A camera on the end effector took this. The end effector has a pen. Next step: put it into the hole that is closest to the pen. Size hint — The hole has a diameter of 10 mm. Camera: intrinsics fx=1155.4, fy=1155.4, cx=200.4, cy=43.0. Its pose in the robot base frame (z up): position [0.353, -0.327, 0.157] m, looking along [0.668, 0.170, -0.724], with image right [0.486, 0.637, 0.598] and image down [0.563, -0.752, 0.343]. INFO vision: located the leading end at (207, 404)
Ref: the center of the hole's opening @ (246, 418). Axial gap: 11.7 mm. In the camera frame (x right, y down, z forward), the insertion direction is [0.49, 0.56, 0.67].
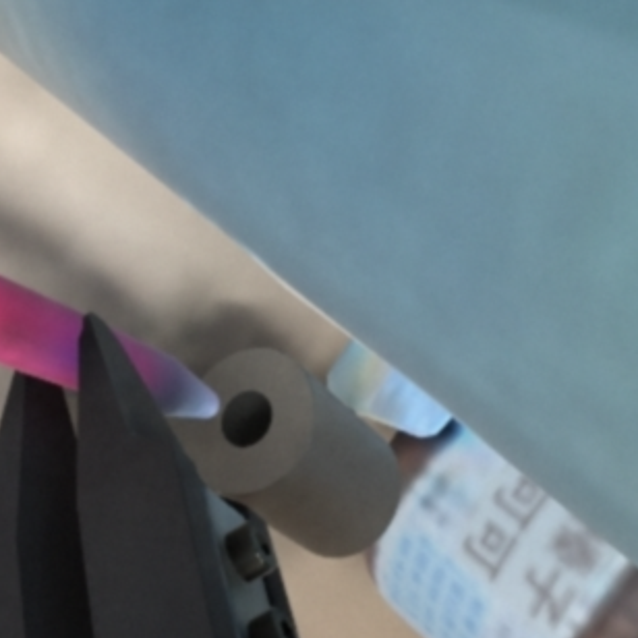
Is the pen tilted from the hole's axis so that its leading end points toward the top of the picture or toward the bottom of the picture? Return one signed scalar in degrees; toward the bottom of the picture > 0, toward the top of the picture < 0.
-6
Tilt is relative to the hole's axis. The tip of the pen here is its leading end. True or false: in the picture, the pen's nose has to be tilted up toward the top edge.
False
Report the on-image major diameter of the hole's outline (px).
59
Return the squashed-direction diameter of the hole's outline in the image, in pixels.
48
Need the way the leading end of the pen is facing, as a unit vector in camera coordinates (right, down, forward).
[0.42, 0.42, 0.80]
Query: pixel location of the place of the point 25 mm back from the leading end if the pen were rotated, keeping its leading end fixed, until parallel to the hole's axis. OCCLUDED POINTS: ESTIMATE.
(129, 347)
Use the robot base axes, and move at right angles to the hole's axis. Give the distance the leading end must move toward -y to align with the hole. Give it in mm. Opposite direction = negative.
-2.0
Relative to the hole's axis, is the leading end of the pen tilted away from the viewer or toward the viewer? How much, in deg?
10° away
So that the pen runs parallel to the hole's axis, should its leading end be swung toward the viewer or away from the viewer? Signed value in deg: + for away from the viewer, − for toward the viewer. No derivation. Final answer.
-10
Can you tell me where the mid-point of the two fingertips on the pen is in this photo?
(66, 330)
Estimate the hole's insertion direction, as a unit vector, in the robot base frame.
[1.00, 0.00, 0.00]
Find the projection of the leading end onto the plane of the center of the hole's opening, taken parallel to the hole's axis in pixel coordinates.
(240, 428)
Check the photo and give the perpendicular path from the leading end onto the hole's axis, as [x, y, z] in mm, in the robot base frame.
[0.0, 2.0, -0.2]
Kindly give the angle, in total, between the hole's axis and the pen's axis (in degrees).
12
